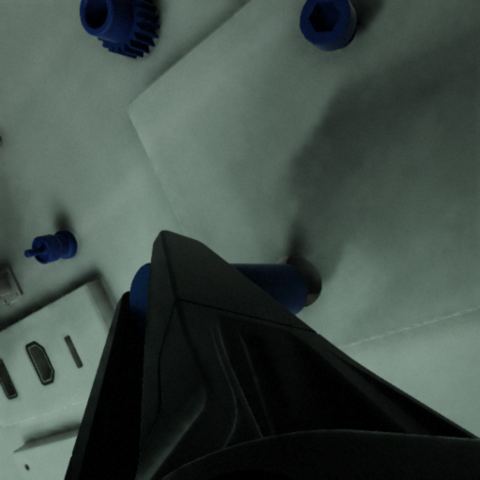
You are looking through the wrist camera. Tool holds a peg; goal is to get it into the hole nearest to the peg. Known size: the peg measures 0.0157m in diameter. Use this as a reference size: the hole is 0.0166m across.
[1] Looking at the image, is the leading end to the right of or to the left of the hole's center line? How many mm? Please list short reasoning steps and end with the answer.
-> Leading end at [286, 290], hole at [295, 282]
Gap along the axis ≈ 8.0 mm
Pushed straight in, it lands at [295, 282]
Its miss has a component of 0.1 px left
Scale that way ≈ 3.04 px/mm
Offset = 0.1 / 3.04 = 0.0 mm
So: 0.0 mm
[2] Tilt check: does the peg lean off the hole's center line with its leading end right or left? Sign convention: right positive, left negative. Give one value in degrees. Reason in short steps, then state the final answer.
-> Leading end at [286, 290]
10 mm back along its center line: [265, 291]
If it were straight, that would be at [274, 300]
The difference has a component of 9.9 px left
At about 3.35 px/mm, that's 9.9 / 3.35 = 3.0 mm
Its back end leans asin(3.0 / 10) = 17° that way, so its leading end points right
So: 17
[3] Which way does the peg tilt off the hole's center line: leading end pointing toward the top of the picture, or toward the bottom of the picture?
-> Down
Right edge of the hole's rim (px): [321, 285]
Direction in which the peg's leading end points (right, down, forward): [0.68, 0.05, 0.73]
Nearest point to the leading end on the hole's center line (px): [286, 289]
